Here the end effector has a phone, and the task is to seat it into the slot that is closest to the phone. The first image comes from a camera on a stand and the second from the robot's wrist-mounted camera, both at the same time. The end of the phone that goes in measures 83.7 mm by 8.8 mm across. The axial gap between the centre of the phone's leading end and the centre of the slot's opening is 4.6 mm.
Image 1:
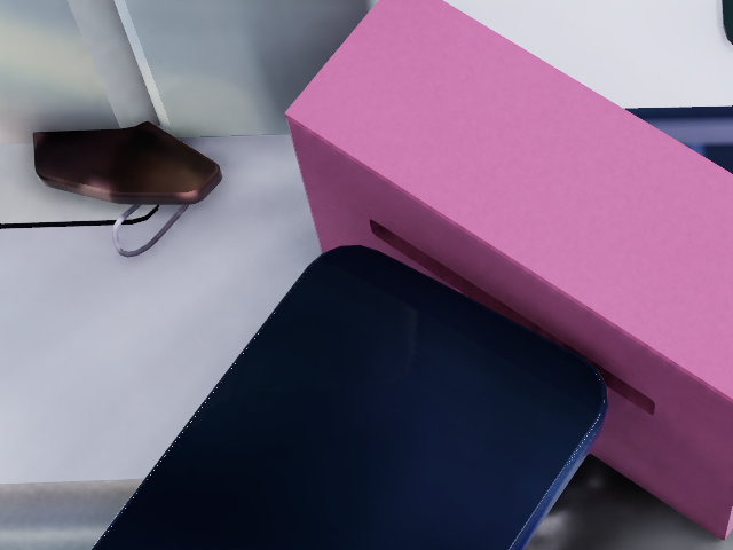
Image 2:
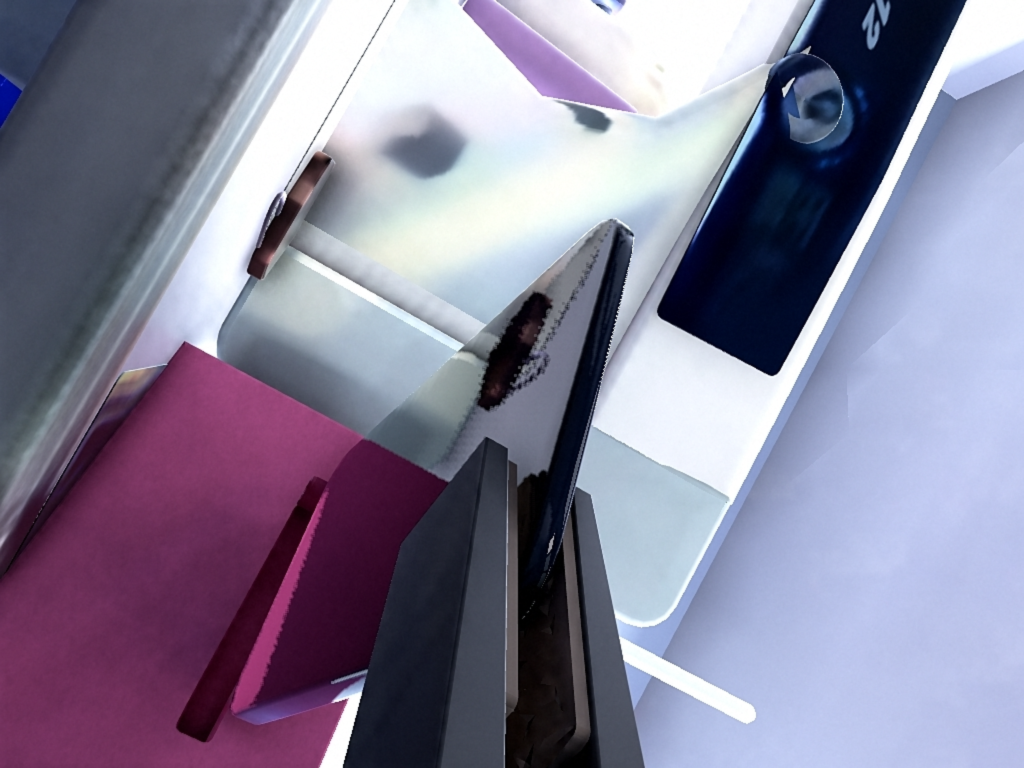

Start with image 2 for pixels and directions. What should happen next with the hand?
Tilt the phone's rear end 4.8° left and 5.6° up in the image, pivoting on its leading end. Twist it 3.8° clockwise, as seen from its rear end. Move the phone 7.2 mm left and 3.3 mm down in the image. Then slide it straight in.
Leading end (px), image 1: (479, 308)
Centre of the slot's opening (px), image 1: (508, 314)
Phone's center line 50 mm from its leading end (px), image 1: (365, 466)
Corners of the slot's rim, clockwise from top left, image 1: (368, 216), (655, 401), (653, 416), (372, 233)
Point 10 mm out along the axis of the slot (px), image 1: (485, 345)
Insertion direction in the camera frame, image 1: [0.60, -0.75, 0.27]
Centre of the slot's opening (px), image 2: (266, 595)
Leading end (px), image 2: (296, 583)
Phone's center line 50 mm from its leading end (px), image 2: (355, 541)
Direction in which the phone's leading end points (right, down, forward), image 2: [-0.50, 0.40, 0.77]
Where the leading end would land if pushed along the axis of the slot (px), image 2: (292, 588)
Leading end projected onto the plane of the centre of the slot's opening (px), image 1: (490, 294)

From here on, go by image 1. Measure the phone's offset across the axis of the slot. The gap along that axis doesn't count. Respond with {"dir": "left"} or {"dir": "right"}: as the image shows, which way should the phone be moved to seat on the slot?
{"dir": "right"}

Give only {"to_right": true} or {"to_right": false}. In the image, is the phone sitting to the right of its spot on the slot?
{"to_right": false}

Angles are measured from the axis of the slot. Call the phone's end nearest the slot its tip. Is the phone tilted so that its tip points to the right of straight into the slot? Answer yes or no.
no

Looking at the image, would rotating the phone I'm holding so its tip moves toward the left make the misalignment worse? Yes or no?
Yes
